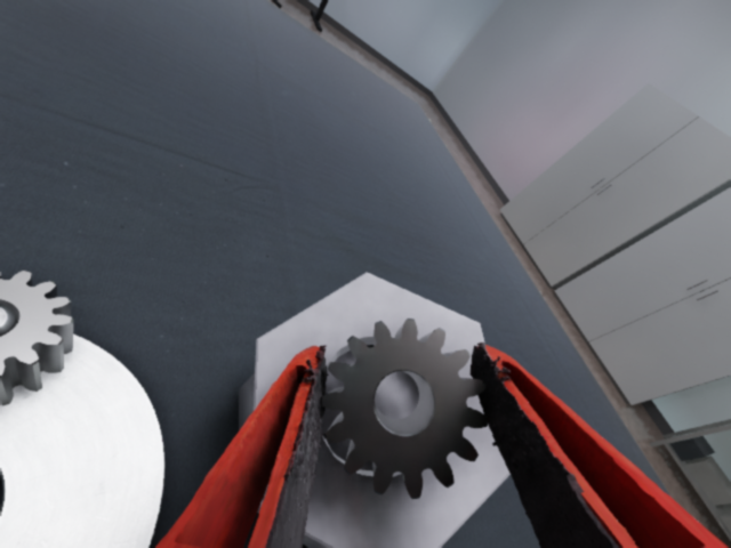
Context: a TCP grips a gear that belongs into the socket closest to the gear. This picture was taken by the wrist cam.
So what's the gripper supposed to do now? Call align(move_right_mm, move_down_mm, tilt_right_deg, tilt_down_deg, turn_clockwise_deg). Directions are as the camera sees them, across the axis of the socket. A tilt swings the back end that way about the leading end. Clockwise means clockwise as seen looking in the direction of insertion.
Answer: align(-4.0, 1.6, 6, -9, 0)
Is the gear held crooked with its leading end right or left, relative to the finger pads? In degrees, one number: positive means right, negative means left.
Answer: 0
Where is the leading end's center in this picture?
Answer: (396, 394)
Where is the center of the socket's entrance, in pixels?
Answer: (381, 400)
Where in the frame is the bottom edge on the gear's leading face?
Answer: (398, 467)
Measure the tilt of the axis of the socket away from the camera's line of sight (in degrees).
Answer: 9
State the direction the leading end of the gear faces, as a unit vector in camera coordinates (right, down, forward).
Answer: [0.01, 0.28, 0.96]
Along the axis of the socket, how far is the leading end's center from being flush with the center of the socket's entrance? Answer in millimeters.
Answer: Hard to tell from nearly end-on: about 0 to 10 mm. A look from the side would settle it.
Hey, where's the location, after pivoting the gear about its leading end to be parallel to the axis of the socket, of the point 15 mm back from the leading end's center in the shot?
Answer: (405, 389)
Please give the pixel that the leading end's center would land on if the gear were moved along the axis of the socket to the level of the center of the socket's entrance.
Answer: (392, 395)
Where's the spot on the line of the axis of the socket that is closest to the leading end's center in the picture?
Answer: (384, 399)
